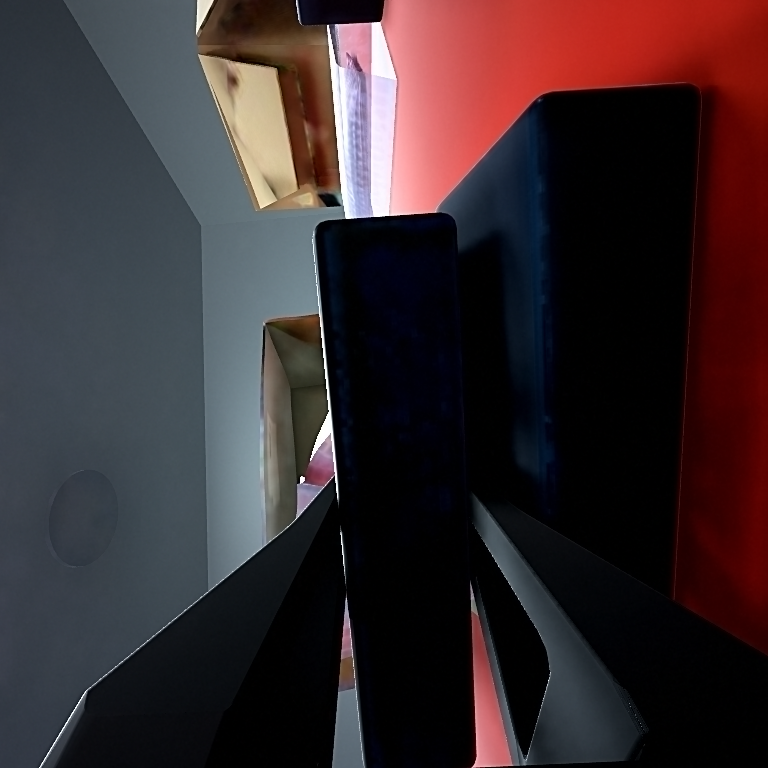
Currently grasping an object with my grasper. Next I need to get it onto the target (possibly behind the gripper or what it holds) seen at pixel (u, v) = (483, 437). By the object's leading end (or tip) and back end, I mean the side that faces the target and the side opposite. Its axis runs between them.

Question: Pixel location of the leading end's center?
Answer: (445, 472)
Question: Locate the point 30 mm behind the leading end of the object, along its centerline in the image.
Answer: (361, 478)
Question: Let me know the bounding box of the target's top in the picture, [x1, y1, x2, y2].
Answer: [432, 93, 553, 755]
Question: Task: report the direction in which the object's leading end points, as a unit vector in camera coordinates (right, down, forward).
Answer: [1.00, -0.07, 0.01]
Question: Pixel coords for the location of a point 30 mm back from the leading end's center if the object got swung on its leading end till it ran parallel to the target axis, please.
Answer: (361, 486)
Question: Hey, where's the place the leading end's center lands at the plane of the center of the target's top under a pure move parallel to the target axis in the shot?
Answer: (472, 467)
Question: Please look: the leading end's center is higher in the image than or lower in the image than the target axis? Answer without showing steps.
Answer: lower
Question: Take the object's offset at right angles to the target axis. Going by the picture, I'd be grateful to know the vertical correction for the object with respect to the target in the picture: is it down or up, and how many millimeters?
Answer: Up, 9.0 mm
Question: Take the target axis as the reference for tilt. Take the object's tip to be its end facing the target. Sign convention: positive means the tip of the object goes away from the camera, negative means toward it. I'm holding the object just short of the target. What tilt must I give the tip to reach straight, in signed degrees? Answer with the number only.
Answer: 4
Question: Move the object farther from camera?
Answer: No
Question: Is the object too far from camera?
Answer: Yes
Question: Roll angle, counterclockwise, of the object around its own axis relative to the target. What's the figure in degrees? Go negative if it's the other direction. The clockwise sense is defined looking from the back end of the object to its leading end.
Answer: 3
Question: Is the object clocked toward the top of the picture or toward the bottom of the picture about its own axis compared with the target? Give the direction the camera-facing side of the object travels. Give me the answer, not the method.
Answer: up
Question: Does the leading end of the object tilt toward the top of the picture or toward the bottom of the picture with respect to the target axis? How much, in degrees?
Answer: down, 5°
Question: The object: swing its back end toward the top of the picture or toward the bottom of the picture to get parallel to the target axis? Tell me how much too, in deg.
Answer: down, 5°
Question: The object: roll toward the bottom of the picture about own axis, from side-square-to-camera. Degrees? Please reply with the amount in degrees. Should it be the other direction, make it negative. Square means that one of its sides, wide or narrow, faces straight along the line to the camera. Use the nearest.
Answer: 23
